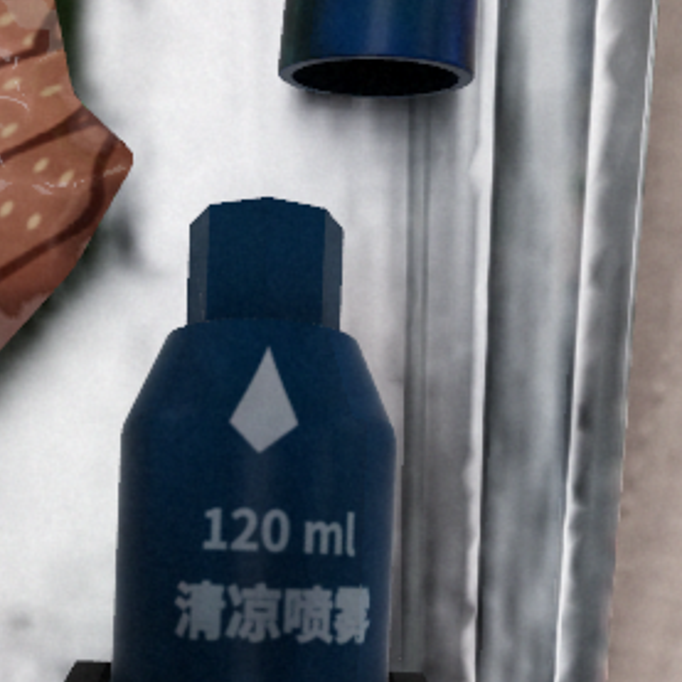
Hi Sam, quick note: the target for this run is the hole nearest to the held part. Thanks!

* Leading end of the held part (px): (266, 226)
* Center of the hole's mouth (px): (374, 79)
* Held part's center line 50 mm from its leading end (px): (254, 553)
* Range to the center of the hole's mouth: 16.4 cm
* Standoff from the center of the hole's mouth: 22 mm
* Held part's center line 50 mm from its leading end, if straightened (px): (252, 543)
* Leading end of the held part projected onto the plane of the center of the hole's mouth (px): (273, 69)

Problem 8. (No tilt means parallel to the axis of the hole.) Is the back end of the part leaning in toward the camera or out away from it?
toward

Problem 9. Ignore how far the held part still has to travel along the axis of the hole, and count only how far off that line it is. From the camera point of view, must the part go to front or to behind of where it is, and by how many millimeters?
To behind, 4 mm

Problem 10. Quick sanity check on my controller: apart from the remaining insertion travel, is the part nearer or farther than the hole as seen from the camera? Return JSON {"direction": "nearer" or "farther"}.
{"direction": "nearer"}

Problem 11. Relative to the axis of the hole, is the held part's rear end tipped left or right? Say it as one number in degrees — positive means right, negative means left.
1

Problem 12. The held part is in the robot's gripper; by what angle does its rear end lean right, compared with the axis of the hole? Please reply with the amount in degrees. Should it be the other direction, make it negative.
1
